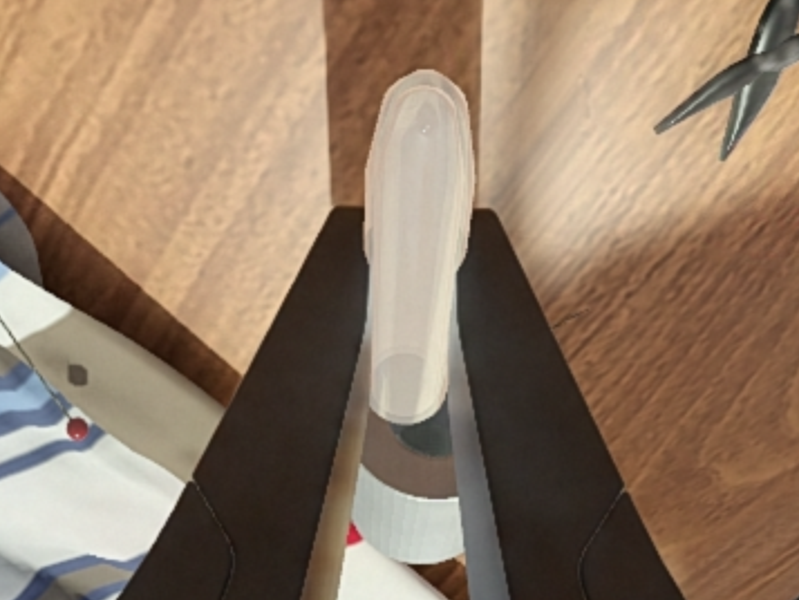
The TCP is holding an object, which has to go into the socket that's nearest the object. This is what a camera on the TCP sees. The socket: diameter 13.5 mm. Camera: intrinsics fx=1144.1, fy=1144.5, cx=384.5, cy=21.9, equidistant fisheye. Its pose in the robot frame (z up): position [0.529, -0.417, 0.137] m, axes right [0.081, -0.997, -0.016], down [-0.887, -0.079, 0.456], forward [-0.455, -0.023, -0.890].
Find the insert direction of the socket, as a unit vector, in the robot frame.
[-0.90, -0.05, -0.43]
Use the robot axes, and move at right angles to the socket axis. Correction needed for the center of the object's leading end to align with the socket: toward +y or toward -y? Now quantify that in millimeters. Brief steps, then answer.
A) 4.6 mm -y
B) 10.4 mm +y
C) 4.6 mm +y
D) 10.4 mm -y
Move to the right ≈ 4.5 mm, along [0.01, -0.99, 0.11]
Move further from the camera ≈ 1.4 mm, along [0.43, -0.09, -0.90]
y: 4.5 × -0.99 + 1.4 × -0.09 = -4.6 mm
Answer: A
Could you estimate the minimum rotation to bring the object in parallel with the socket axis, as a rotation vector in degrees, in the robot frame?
[0, 1, 0]
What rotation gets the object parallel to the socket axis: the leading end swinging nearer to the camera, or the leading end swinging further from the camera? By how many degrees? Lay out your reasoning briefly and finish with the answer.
Leading end at [405, 384]
50 mm back along its center line: [418, 200]
If it were straight, that would be at [422, 193]
The difference has a component of 8.0 px nearer to the camera
At about 10.04 px/mm, that's 8.0 / 10.04 = 0.8 mm
Its back end leans asin(0.8 / 50) = 1° that way, so its leading end points further from the camera
Answer: Nearer, 1°
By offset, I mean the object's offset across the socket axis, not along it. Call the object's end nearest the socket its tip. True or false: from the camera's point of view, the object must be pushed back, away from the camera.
True
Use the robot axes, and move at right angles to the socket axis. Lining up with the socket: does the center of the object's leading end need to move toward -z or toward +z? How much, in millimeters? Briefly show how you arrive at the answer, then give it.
Move to the right ≈ 4.5 mm, along [0.01, -0.99, 0.11]
Move further from the camera ≈ 1.4 mm, along [0.43, -0.09, -0.90]
z: 4.5 × 0.11 + 1.4 × -0.9 = -0.8 mm
Answer: -z, 0.8 mm
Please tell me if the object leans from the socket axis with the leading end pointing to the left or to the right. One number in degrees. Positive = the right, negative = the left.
0
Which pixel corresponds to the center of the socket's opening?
[436, 409]
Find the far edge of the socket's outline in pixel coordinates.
[442, 363]
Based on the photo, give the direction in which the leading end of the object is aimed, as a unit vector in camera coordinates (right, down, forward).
[-0.01, 0.60, 0.80]
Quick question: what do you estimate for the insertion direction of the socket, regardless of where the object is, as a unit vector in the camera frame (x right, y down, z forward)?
[-0.02, 0.61, 0.79]
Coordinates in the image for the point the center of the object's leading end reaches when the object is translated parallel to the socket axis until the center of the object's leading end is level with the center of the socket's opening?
[402, 414]
